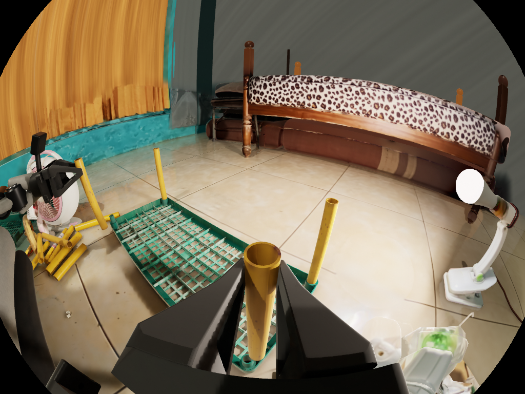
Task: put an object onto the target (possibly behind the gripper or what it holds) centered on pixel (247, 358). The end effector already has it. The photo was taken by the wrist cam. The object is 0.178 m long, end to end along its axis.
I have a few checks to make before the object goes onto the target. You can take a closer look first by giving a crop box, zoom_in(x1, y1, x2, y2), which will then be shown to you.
zoom_in(210, 290, 310, 390)
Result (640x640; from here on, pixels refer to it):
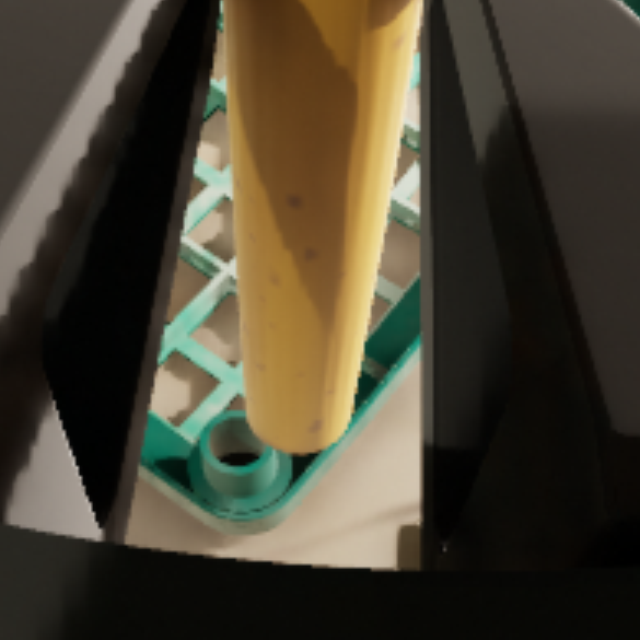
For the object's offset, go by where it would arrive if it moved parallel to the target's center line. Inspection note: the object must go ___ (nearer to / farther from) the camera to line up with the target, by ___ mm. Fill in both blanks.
Farther from, 2.6 mm
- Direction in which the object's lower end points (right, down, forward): [-0.04, 0.88, 0.48]
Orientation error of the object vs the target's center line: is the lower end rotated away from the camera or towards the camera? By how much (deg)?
Away, 1 degree
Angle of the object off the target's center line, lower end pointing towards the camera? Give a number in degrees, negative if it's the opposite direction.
-1
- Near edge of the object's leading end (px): (301, 454)
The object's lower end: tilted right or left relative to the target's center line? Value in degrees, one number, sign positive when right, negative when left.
0
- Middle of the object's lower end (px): (298, 408)
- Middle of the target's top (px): (237, 441)
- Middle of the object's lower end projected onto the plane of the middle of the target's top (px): (296, 451)
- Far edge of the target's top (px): (236, 409)
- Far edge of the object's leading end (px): (296, 363)
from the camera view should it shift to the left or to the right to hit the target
to the left
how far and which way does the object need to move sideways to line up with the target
12.3 mm left
